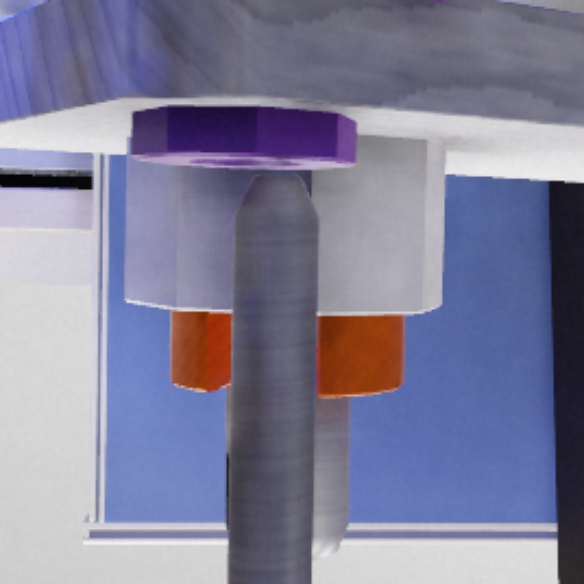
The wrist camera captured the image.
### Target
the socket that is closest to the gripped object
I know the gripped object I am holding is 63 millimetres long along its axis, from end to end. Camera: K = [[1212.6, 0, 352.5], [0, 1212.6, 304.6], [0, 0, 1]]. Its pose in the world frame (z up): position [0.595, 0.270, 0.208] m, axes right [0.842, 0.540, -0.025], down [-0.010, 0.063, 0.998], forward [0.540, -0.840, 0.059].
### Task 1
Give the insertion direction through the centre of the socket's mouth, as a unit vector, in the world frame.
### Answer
[0.00, 0.00, -1.00]

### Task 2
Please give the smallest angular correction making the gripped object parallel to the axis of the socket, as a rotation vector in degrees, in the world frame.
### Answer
[1, 1, 0]

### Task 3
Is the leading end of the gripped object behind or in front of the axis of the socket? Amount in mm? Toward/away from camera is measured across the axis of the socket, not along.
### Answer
Can't tell exactly from this view: somewhere between 14 mm in front and 0 mm. A closer look or another angle would help.

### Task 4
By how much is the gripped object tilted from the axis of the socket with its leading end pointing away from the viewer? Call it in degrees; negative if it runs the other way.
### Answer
1.3

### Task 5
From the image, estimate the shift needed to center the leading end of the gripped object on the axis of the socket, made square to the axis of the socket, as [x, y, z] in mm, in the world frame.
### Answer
[0.8, -7.2, 0.0]
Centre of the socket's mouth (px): (245, 163)
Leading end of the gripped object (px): (277, 174)
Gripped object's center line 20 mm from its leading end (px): (272, 419)
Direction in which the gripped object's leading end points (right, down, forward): [0.02, -1.00, -0.04]
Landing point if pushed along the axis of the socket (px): (278, 159)
